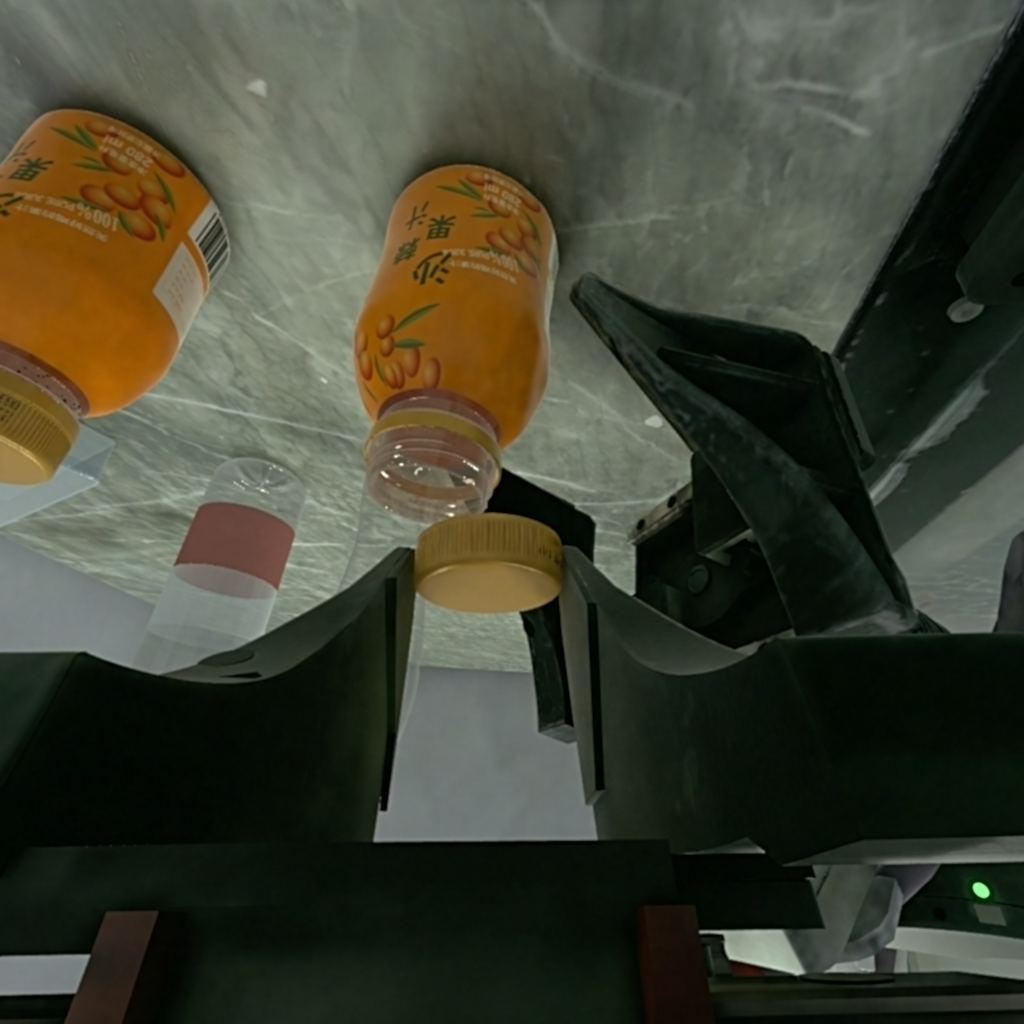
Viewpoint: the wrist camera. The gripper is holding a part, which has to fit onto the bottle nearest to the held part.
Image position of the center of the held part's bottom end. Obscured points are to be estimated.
(489, 548)
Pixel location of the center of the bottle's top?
(427, 497)
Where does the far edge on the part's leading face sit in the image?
(481, 575)
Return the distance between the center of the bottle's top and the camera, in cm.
15.0 cm
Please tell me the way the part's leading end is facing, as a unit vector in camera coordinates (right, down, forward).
[-0.01, -0.87, 0.49]
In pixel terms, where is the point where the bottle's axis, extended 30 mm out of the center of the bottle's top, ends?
(408, 597)
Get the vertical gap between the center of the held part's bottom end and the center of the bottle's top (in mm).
12 mm
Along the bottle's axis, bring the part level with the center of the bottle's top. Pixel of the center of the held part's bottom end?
(493, 509)
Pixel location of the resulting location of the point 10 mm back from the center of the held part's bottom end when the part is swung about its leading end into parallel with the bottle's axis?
(485, 581)
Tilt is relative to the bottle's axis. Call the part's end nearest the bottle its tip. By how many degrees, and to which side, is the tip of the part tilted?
5° to the left
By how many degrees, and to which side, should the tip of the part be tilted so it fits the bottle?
5° to the right
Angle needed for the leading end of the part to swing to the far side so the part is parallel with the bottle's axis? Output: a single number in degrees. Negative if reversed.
-2
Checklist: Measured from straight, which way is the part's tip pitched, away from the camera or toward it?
The tip is pitched 2° away from the camera.
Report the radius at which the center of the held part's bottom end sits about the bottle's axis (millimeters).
19 mm
